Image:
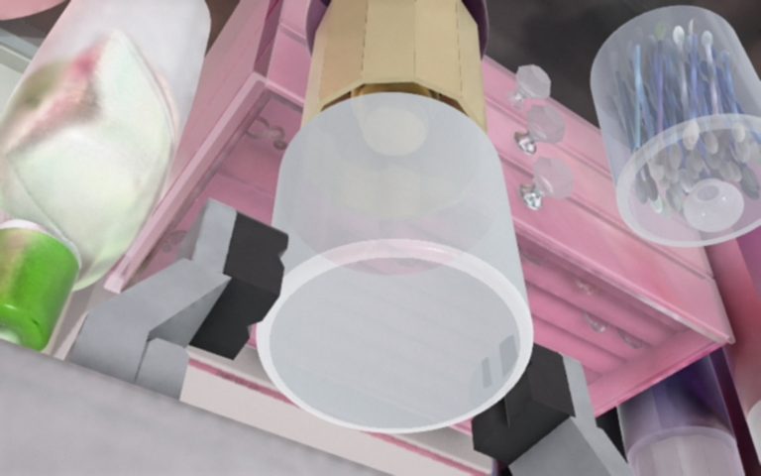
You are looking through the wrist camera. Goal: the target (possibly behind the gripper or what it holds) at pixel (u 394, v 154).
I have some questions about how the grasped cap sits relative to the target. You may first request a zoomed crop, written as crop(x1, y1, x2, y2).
crop(260, 0, 720, 460)
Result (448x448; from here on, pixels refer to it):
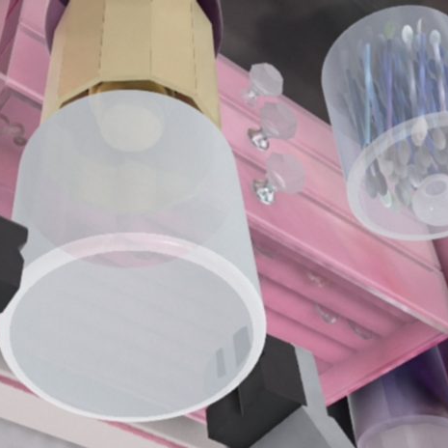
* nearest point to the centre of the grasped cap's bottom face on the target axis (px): (129, 184)

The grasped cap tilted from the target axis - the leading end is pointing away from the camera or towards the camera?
away
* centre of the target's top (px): (130, 150)

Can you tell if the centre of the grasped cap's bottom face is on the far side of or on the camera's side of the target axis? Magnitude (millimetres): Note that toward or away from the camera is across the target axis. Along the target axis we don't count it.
0.4 mm to the far side
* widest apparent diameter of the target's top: 183 px
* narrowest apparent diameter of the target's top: 140 px
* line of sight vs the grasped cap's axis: 37°
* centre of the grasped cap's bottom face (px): (127, 186)
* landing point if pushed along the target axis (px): (128, 151)
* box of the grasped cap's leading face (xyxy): [18, 89, 237, 266]
